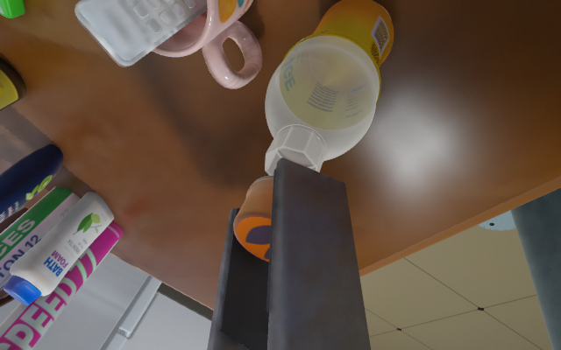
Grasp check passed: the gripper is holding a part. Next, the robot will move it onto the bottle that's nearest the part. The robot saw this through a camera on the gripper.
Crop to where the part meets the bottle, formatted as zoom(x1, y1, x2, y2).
zoom(210, 100, 370, 260)
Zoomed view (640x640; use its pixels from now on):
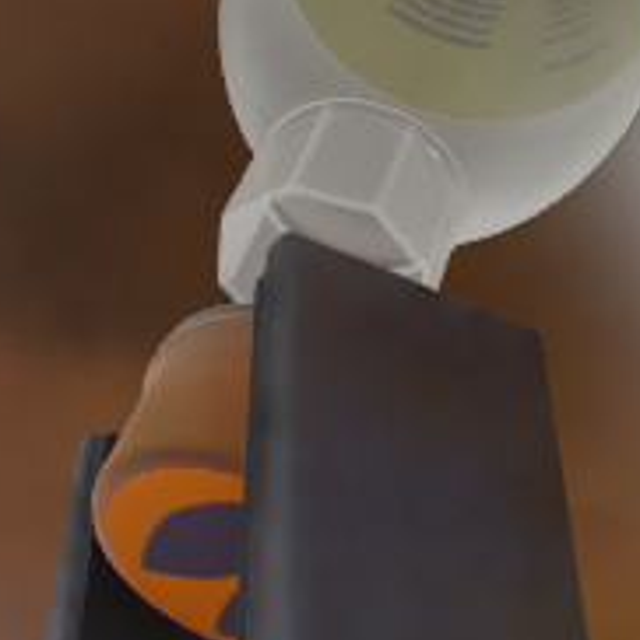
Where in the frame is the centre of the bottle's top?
[322, 278]
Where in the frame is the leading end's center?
[301, 421]
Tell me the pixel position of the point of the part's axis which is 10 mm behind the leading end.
[269, 490]
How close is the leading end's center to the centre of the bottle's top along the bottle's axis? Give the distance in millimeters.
24.8 mm
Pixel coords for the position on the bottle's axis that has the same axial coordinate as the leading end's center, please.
[261, 425]
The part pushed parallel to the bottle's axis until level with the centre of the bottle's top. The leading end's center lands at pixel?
[359, 272]
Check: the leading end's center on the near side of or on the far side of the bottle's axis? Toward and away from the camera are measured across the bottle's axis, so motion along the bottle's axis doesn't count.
Near side
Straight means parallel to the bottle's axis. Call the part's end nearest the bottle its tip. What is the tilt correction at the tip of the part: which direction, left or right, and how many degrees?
Left, 3°
